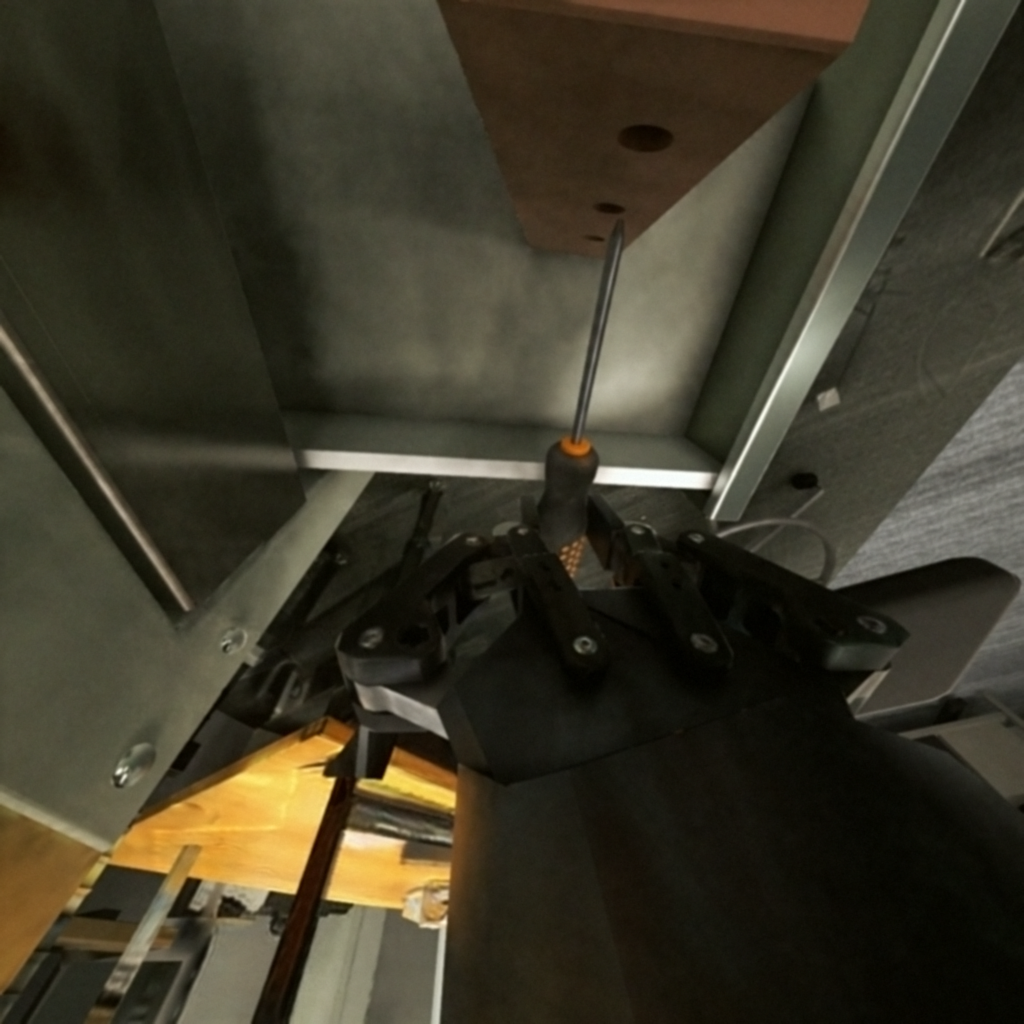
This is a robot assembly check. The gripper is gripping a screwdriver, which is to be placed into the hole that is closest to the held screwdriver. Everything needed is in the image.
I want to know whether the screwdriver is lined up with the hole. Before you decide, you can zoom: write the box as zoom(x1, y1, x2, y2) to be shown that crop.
zoom(530, 140, 730, 340)
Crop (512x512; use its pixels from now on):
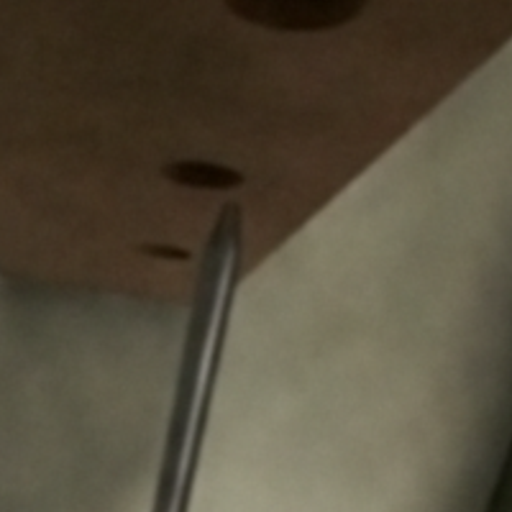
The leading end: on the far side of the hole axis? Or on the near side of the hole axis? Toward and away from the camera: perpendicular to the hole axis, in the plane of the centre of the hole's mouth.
Near side
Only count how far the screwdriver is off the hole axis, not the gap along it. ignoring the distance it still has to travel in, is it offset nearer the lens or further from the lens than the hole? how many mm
nearer the lens, 2.7 mm
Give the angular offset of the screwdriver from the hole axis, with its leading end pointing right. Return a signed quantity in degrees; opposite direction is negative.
-3
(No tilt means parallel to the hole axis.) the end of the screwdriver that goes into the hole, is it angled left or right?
left
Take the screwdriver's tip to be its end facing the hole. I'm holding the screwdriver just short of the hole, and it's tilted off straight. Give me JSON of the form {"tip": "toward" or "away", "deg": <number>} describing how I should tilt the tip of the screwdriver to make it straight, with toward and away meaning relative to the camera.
{"tip": "away", "deg": 11}
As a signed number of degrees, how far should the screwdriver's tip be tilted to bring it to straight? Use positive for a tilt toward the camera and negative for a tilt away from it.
-11°
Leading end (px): (232, 201)
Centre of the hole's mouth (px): (201, 175)
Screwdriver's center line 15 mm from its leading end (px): (197, 370)
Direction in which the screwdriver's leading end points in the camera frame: [0.05, -0.73, -0.68]
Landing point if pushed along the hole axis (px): (239, 173)
